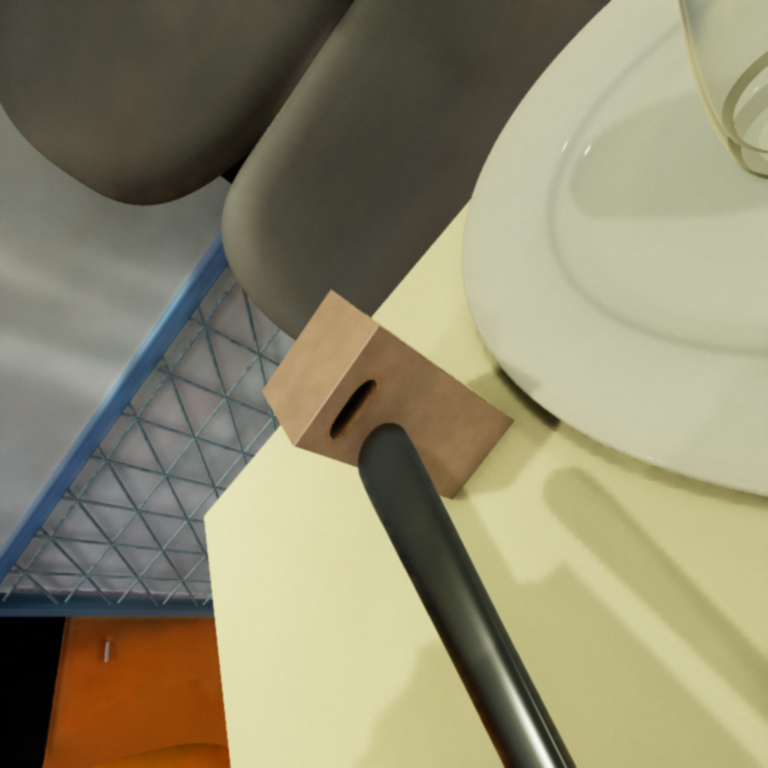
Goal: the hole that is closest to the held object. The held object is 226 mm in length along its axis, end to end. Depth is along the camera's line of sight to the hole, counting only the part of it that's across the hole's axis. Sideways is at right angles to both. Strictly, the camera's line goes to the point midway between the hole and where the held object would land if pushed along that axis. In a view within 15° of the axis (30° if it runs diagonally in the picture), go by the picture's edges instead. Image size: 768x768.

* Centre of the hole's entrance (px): (353, 409)

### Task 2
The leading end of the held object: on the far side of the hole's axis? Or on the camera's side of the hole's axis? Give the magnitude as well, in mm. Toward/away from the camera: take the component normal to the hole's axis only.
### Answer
1.8 mm to the far side
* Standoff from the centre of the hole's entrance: 11.8 mm
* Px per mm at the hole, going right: 3.0
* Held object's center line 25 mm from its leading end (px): (400, 490)
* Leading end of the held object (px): (371, 432)
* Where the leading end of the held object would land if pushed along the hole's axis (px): (354, 413)
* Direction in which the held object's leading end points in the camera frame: [-0.35, -0.53, 0.77]
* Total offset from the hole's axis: 1.8 mm
